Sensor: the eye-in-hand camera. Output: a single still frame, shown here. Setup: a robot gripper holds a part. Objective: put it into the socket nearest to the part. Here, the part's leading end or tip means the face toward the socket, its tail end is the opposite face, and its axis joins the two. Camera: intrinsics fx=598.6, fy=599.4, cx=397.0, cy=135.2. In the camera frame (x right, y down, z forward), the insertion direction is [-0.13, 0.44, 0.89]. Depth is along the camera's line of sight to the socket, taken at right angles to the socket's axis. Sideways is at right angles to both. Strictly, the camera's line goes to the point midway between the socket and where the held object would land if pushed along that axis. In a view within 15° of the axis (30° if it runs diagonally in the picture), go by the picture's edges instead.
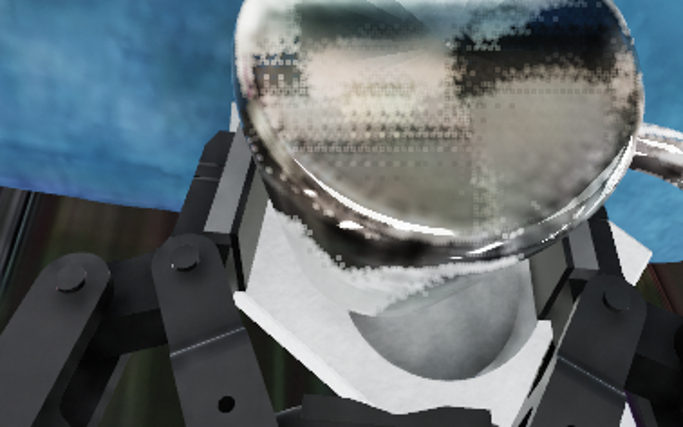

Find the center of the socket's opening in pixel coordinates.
(444, 265)
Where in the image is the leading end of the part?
(385, 216)
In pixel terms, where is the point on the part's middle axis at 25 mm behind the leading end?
(396, 185)
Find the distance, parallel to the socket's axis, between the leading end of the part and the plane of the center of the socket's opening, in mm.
17.3 mm
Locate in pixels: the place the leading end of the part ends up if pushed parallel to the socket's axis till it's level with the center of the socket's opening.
(379, 233)
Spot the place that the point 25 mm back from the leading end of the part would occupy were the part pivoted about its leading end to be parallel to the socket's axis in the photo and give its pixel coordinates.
(396, 185)
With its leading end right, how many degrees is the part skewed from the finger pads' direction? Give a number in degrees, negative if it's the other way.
-2
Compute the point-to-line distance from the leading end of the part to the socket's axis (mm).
23.1
